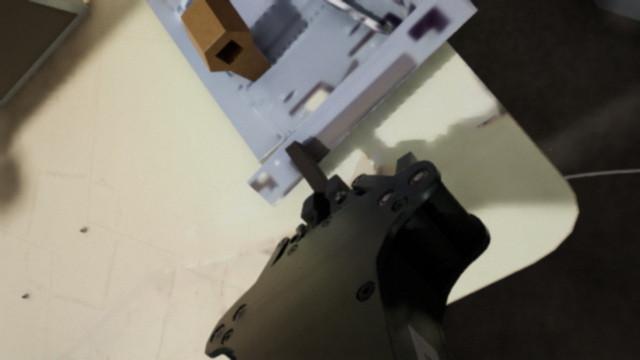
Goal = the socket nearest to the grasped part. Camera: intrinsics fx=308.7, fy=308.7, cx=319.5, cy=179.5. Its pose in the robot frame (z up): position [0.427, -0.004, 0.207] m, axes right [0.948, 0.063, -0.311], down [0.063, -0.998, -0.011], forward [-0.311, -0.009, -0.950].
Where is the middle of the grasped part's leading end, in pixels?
[293, 146]
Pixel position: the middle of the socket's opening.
[230, 52]
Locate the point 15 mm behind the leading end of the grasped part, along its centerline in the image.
[308, 167]
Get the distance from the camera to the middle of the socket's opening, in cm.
19.6 cm
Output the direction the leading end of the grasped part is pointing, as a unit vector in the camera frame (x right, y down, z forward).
[-0.54, -0.78, 0.32]
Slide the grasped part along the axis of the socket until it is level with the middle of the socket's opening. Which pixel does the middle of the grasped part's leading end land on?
[233, 56]
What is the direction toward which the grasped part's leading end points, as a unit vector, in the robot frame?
[-0.66, 0.74, -0.13]
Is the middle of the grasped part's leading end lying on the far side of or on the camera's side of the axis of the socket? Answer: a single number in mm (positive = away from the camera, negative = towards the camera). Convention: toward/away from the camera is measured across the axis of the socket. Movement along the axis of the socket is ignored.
3.6
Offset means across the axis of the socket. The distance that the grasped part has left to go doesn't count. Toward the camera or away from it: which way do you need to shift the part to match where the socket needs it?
Toward
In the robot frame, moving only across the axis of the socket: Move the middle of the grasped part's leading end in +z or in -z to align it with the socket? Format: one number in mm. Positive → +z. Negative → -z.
3.5
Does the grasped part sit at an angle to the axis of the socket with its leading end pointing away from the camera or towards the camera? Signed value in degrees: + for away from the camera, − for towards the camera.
8
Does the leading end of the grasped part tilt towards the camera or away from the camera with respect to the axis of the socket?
away
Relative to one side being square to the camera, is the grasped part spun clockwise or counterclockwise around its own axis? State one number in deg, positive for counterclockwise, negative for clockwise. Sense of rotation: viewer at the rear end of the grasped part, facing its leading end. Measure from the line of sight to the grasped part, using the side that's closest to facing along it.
16
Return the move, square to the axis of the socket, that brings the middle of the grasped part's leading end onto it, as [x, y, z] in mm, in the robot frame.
[0.6, 0.5, 3.5]
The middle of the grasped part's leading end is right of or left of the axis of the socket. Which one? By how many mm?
0.1 mm right
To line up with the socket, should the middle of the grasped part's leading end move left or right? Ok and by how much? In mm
0.1 mm left
